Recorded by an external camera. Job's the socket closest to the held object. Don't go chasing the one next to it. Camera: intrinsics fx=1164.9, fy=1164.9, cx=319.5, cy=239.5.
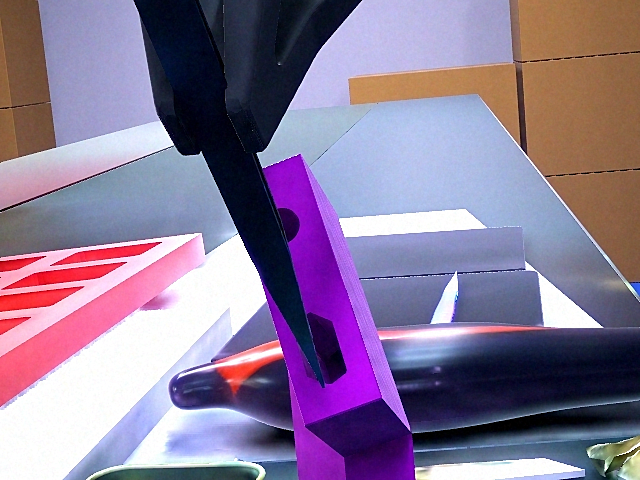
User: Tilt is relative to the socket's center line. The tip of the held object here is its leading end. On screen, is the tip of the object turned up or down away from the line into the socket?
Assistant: down
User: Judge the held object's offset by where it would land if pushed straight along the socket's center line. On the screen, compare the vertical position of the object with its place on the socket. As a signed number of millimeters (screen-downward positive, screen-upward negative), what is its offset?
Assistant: +6 mm
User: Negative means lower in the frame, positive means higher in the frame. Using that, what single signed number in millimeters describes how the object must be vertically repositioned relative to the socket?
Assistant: +6 mm
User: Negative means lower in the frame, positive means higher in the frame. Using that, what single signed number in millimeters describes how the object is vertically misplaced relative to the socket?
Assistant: -6 mm
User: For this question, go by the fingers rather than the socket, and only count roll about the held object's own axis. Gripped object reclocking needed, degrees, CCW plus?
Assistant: -17°
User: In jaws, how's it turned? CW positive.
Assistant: -17°
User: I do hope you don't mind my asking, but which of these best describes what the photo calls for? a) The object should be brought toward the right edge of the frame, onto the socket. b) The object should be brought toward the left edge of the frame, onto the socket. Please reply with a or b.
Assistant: b
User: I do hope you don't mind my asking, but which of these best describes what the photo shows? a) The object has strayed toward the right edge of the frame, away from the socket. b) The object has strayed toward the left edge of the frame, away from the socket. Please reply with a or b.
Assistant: a
